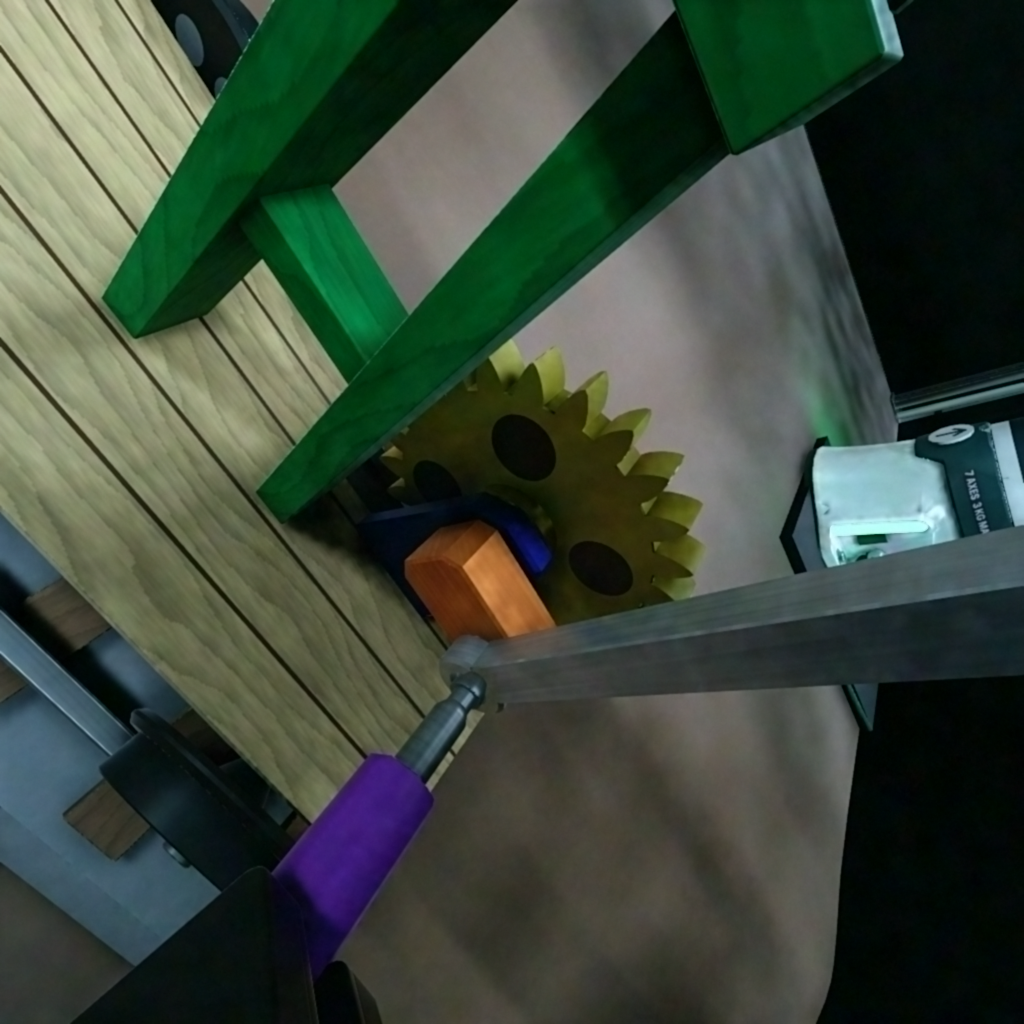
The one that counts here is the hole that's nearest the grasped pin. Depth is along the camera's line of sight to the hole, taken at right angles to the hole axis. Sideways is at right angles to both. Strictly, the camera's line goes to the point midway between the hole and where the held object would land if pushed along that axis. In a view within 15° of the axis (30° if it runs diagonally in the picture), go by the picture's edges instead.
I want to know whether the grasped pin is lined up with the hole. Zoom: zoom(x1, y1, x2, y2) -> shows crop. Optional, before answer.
zoom(290, 560, 550, 820)
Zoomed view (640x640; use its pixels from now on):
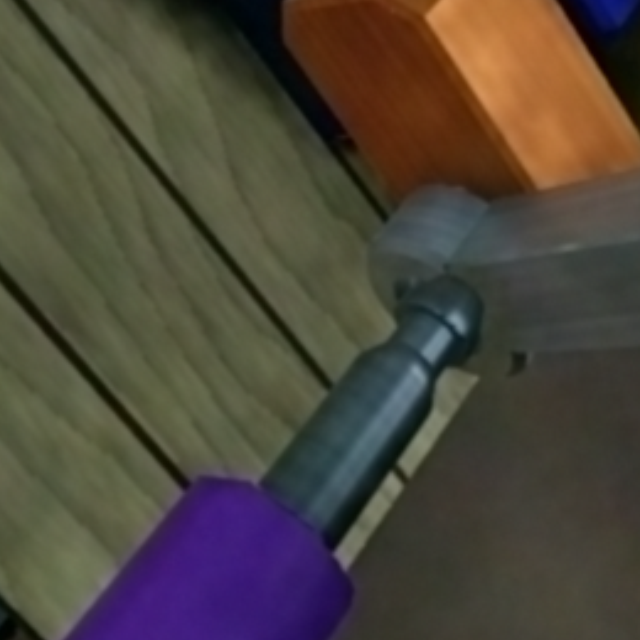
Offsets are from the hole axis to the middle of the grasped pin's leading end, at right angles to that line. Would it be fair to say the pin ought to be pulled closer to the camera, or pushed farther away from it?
pushed
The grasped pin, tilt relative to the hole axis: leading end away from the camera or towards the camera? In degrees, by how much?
7° away
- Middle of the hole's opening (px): [438, 315]
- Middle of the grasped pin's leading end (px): [459, 295]
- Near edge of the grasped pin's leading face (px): [472, 279]
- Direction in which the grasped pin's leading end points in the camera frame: [0.49, -0.49, 0.73]
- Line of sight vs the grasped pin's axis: 59°
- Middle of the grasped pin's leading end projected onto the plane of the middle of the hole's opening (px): [475, 274]
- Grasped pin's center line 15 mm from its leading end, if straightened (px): [318, 483]
